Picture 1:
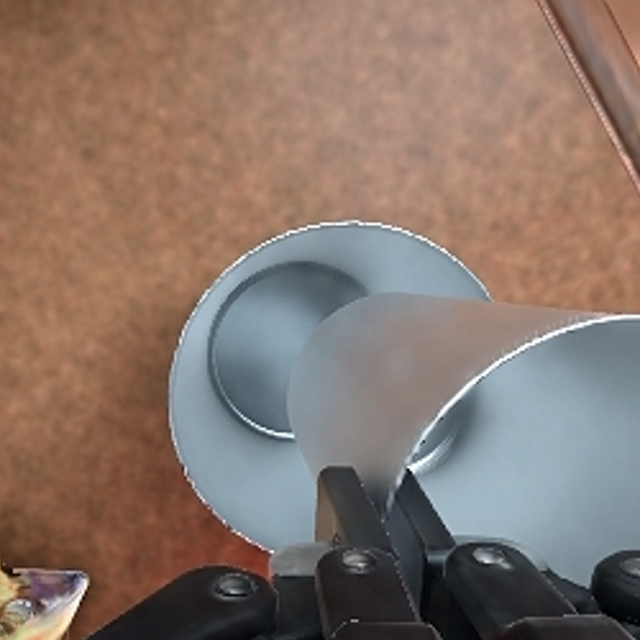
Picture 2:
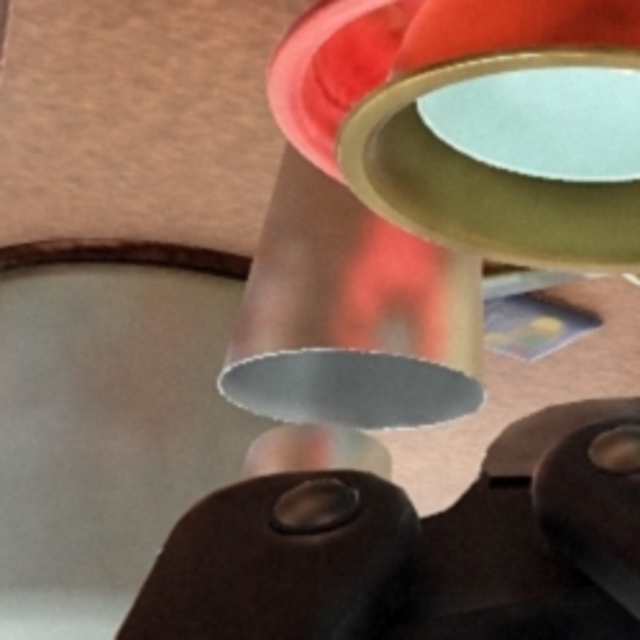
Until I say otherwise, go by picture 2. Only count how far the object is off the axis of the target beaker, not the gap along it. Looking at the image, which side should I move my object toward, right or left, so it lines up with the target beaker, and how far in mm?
Right, 10.2 mm

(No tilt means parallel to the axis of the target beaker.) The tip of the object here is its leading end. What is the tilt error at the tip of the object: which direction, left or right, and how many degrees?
Right, 2°

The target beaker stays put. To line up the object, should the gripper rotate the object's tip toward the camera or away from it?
Rotate the tip 7° toward the camera.

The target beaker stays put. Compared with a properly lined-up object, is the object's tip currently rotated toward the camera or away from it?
The tip is rotated 7° away from the camera.

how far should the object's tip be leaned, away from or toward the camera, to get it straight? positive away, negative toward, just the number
-7°
